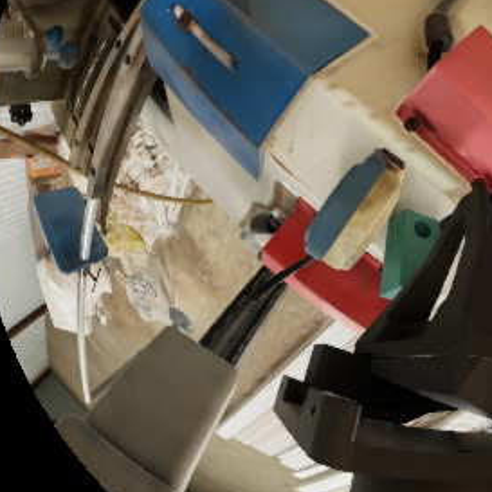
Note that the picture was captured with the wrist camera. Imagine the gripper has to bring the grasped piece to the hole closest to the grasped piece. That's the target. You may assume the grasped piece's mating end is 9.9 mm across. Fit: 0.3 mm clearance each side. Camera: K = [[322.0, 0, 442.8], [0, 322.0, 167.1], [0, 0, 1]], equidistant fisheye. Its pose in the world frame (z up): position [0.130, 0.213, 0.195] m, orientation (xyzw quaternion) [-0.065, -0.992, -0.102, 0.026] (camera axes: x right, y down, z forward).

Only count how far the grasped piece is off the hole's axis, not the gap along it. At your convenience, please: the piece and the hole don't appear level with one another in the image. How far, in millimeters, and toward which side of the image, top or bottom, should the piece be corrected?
Toward the top, 7 mm
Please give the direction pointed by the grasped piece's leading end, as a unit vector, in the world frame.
[0.59, 0.52, -0.61]
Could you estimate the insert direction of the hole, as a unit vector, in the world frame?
[0.62, 0.57, -0.54]
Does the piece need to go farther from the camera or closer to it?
Farther from the camera, by 3 mm.
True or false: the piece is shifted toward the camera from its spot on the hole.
True
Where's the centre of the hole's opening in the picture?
(422, 229)
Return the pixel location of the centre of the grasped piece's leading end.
(447, 227)
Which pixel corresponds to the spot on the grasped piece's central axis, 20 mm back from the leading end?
(473, 212)
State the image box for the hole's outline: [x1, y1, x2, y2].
[413, 220, 430, 238]
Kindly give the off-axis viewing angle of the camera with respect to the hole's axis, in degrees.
42
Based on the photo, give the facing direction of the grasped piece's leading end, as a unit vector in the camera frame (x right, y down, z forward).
[-0.56, 0.47, 0.69]
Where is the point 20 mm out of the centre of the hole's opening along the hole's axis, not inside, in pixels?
(444, 213)
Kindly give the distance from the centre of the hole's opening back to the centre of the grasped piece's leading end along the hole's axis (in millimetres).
19
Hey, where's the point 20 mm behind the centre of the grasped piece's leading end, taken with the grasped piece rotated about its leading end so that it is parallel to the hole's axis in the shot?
(473, 209)
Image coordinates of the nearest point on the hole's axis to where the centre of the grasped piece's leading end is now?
(442, 214)
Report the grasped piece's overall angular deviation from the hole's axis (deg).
5
